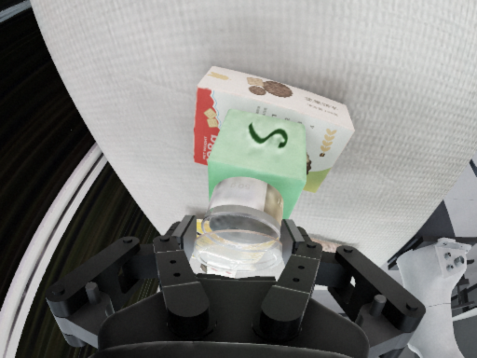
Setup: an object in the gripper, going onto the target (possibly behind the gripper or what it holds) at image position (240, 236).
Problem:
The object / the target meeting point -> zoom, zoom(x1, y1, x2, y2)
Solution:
zoom(140, 150, 310, 320)
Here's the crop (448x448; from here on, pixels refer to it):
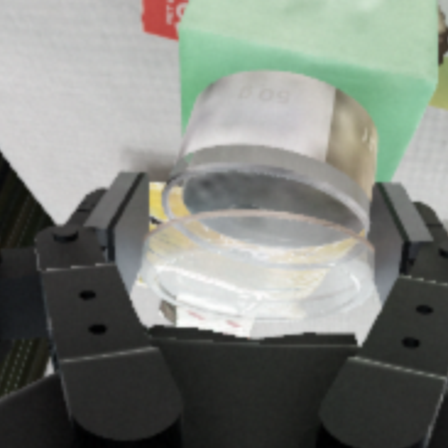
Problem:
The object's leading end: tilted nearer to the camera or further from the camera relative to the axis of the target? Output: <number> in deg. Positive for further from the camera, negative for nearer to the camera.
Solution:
-1
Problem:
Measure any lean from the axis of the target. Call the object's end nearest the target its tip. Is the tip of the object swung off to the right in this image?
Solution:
No.
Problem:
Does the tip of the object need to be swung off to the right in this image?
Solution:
Yes.
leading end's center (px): (259, 262)
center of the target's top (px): (264, 227)
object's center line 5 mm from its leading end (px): (258, 279)
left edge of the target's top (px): (159, 204)
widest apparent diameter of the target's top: 216 px
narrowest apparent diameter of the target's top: 97 px
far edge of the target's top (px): (255, 267)
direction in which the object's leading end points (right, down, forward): [0.05, -0.77, 0.63]
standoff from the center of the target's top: 10.7 mm
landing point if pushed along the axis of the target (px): (266, 227)
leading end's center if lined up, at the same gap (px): (256, 262)
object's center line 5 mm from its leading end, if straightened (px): (255, 279)
